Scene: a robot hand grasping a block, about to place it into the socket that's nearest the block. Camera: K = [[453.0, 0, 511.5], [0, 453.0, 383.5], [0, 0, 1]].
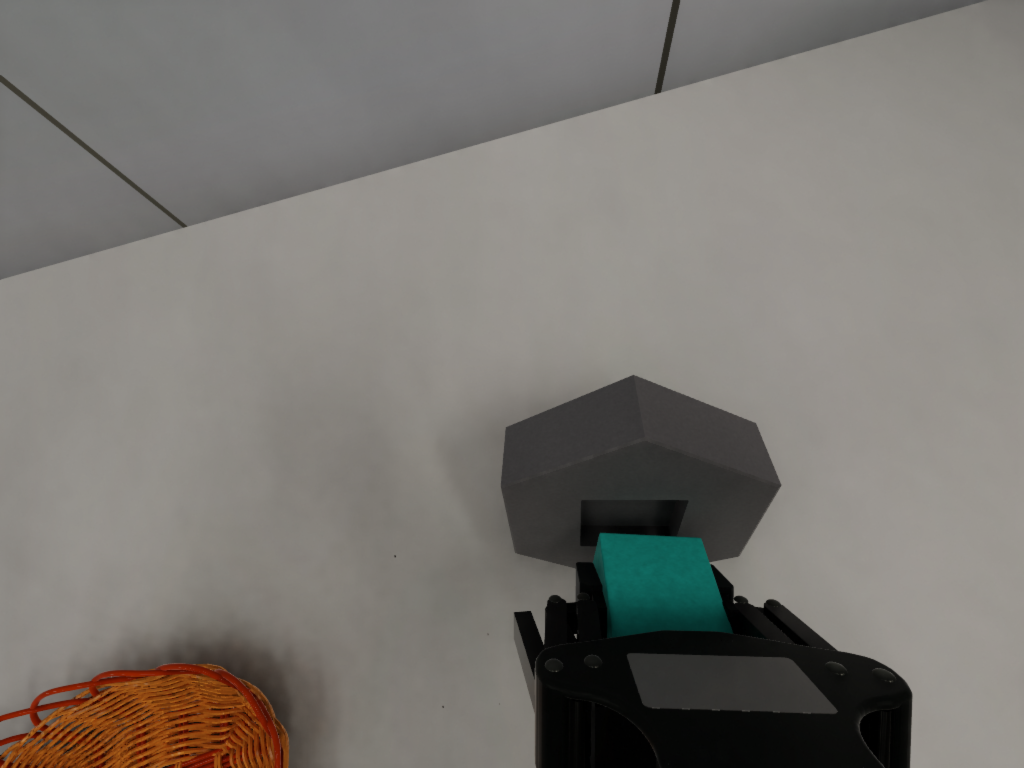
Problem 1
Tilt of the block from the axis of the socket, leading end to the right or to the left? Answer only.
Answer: Left
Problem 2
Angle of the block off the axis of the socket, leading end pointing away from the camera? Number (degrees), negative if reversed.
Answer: 8
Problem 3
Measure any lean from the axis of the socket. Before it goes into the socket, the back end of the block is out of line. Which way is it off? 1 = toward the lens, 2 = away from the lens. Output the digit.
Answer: 1
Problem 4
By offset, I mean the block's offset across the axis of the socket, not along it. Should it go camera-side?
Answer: Yes.
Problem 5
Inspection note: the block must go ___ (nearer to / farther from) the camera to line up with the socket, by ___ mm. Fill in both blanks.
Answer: Nearer to, 9.3 mm
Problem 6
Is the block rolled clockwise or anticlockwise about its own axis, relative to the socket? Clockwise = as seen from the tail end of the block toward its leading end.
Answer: Clockwise
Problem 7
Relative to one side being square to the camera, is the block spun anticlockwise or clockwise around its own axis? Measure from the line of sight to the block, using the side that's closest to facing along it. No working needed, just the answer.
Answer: Clockwise
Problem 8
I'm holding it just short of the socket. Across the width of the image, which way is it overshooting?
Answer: To the right.
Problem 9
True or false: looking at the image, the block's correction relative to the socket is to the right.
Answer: False
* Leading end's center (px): (640, 562)
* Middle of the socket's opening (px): (629, 525)
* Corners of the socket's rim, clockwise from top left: (581, 500), (688, 500), (672, 547), (580, 546)
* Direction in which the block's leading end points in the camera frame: [0.04, -0.60, 0.80]
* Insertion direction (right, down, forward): [0.06, -0.71, 0.70]
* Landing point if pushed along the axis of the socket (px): (636, 534)
